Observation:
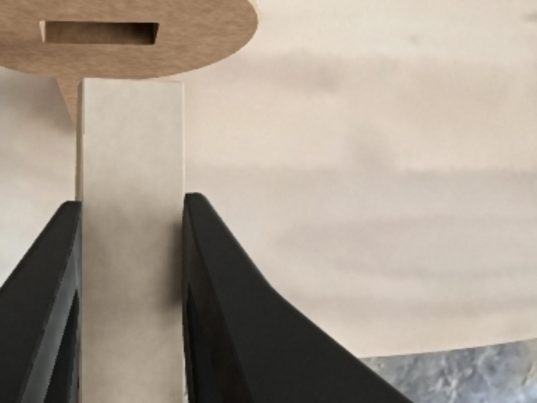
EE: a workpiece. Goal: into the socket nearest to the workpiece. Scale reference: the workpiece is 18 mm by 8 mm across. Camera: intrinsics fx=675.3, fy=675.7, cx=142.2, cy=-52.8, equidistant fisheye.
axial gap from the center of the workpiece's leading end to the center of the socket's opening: 9 mm

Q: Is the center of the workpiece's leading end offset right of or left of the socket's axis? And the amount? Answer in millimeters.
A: 6 mm right

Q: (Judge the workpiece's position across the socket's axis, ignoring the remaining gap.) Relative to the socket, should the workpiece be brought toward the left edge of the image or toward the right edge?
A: It should be brought toward the left edge.

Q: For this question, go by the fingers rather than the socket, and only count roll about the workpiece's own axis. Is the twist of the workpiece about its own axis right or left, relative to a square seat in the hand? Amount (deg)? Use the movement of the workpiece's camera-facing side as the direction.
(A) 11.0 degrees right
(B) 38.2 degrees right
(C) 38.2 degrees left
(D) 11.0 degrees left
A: A
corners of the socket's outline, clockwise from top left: (39, 20), (159, 22), (154, 44), (43, 43)

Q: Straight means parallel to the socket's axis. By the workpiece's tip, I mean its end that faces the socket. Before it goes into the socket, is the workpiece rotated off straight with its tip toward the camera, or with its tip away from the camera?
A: It's rotated with its tip toward the camera.

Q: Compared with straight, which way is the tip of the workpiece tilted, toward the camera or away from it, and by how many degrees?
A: Toward the camera, 7.3°
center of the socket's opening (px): (99, 33)
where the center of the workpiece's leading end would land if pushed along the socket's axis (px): (129, 37)
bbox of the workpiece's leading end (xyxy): [77, 76, 184, 88]

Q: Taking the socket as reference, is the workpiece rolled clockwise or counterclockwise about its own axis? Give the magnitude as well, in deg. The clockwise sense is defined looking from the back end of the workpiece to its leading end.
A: 7.9 degrees clockwise

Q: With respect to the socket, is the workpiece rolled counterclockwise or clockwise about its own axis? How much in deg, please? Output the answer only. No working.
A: 7.9 degrees clockwise
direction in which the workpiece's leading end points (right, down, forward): [0.00, -0.93, 0.37]

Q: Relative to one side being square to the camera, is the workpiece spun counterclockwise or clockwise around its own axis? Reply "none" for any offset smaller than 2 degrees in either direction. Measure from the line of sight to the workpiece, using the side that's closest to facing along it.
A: clockwise
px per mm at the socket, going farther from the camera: 2.0

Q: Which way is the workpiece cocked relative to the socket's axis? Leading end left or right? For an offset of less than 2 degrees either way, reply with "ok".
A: ok
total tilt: 7.3 degrees
